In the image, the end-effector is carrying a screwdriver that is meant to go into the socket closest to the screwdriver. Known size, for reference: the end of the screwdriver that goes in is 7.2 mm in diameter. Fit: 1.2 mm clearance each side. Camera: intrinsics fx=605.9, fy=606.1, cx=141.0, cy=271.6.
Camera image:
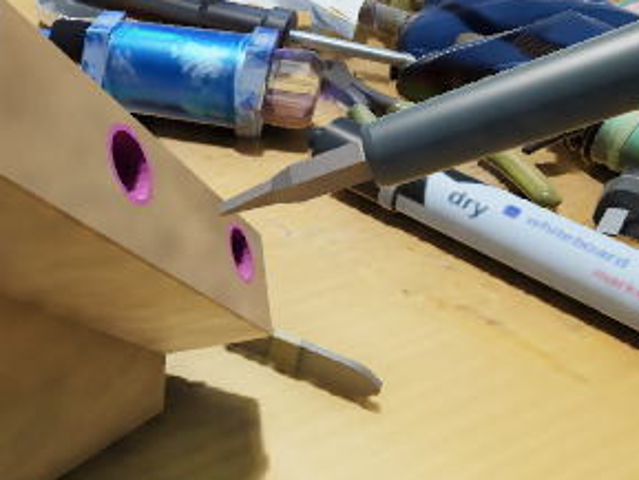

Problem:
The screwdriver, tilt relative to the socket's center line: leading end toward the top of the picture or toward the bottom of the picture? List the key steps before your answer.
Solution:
Leading end at (220, 209)
30 mm back along its center line: (503, 112)
If it were straight, that would be at (506, 125)
The difference has a component of 13.4 px toward the top of the picture
At about 10.48 px/mm, that's 13.4 / 10.48 = 1.3 mm
Its rear end leans asin(1.3 / 30) = 2° that way, so its leading end points toward the bottom of the picture
=> Down
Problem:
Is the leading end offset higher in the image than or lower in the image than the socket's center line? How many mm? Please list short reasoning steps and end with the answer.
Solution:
Leading end at (220, 209), socket at (131, 164)
Gap along the axis ≈ 11.7 mm
Pushed straight in, it lands at (137, 233)
Its miss has a component of 67.9 px toward the bottom of the picture
Scale that way ≈ 7.69 px/mm
Offset = 67.9 / 7.69 = 8.8 mm
=> 8.8 mm lower
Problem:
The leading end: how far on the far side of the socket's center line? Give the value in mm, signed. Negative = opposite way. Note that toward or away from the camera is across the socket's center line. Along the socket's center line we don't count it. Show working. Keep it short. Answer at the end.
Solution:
Leading end at (220, 209), socket at (131, 164)
Gap along the axis ≈ 11.7 mm
Pushed straight in, it lands at (137, 233)
Its miss has a component of 15.7 px to the near side
Scale that way ≈ 3.51 px/mm
Offset = 15.7 / 3.51 = 4.5 mm
=> -4.5
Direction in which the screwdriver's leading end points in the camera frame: [-0.84, 0.26, 0.48]
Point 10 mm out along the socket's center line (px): (198, 140)
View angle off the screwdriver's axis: 70°
